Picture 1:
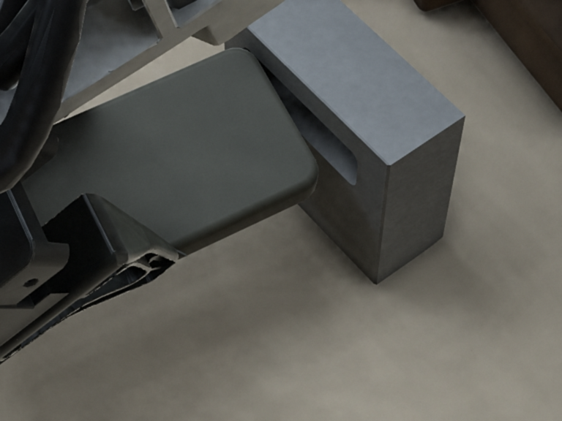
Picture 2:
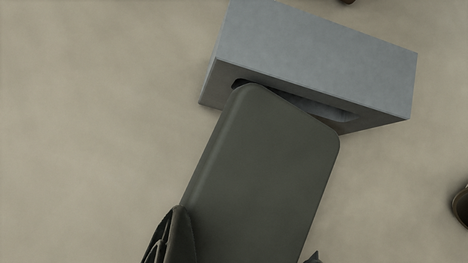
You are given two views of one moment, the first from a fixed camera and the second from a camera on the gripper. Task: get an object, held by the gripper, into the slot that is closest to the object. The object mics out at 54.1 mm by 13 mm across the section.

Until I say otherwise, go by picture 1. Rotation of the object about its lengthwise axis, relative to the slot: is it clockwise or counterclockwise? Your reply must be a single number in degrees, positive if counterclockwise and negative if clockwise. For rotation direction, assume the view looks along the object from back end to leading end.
-11.5
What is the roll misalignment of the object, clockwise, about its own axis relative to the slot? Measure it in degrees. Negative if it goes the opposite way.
11.5
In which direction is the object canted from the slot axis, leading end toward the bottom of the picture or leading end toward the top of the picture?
Down
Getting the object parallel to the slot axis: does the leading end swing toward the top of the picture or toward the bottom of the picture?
Up
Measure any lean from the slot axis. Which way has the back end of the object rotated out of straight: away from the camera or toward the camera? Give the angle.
Away from the camera, 7.6°
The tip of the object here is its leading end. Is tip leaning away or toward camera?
toward
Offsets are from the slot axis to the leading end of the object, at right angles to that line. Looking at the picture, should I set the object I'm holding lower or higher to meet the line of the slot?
lower
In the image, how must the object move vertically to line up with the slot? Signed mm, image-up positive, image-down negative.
-2 mm
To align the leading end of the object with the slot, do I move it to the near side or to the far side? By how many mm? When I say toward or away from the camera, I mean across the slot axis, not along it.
Far side, 1 mm
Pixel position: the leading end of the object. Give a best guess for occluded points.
(285, 114)
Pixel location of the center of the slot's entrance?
(298, 115)
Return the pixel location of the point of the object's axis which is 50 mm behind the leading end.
(142, 180)
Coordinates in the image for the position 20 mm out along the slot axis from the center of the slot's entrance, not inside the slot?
(247, 146)
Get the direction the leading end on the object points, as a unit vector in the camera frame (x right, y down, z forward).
[0.88, -0.41, 0.22]
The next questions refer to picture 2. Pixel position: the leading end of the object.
(292, 108)
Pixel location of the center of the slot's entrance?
(295, 102)
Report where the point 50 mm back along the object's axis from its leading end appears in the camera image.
(246, 218)
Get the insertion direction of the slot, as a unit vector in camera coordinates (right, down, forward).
[0.23, -0.95, 0.19]
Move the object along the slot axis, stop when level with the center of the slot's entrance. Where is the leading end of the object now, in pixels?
(294, 100)
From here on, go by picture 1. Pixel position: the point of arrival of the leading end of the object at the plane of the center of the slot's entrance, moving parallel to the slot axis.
(295, 108)
